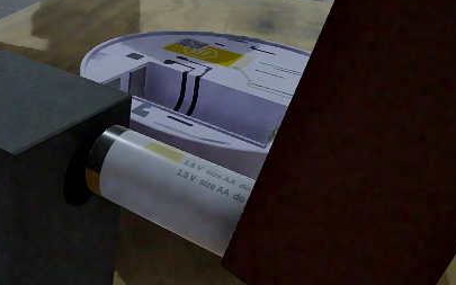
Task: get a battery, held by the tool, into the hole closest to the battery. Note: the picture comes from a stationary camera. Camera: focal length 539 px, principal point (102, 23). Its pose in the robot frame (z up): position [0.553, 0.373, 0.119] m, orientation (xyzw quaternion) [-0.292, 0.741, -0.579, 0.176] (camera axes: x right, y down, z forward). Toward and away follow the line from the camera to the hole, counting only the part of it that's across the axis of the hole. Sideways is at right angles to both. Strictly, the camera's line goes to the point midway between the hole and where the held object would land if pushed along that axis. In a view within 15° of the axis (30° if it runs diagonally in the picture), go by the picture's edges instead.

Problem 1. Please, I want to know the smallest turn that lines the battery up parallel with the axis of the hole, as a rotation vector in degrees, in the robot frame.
[0, 1, -1]
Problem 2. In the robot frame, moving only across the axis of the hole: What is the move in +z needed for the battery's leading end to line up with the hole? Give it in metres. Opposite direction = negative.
-0.0037
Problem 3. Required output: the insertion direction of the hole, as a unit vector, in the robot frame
[1.00, 0.06, 0.00]
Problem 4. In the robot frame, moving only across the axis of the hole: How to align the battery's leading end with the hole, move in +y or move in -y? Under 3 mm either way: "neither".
neither
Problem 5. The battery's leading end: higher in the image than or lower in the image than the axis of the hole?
higher
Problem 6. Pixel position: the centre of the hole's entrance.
(87, 171)
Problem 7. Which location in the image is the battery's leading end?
(104, 157)
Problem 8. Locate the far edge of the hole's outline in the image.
(103, 177)
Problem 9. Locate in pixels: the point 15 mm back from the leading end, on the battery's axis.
(169, 186)
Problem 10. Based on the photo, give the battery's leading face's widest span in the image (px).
71
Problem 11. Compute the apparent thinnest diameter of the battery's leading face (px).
32
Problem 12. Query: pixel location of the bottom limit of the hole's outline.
(71, 206)
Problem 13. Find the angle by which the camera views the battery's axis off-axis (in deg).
63
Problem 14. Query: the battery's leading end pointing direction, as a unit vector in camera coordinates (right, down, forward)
[-0.81, -0.24, 0.53]
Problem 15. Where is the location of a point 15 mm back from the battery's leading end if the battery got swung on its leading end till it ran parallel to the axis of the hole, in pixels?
(169, 185)
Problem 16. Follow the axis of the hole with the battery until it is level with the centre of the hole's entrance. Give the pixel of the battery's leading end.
(93, 152)
